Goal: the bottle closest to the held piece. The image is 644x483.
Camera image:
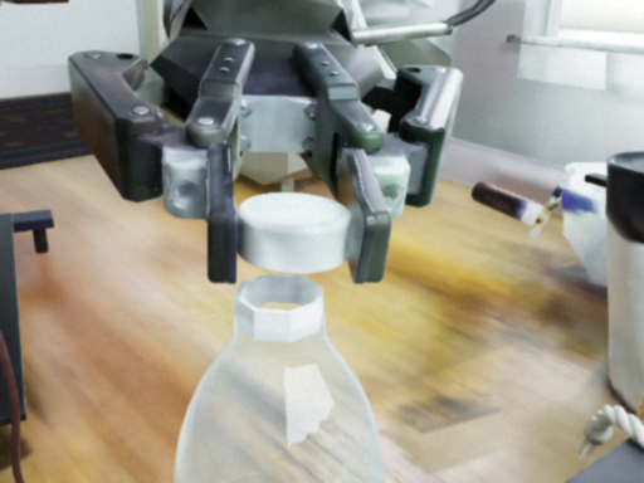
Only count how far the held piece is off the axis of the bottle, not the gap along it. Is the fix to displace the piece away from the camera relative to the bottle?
No
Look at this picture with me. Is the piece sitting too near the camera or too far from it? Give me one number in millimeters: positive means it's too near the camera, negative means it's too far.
-2.7 mm
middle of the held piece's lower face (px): (292, 251)
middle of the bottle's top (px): (279, 292)
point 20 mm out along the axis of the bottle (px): (279, 221)
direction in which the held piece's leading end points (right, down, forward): [-0.08, 0.93, 0.36]
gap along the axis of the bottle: 10.6 mm
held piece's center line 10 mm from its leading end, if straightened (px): (292, 215)
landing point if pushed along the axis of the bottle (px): (292, 287)
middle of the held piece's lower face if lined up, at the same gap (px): (279, 255)
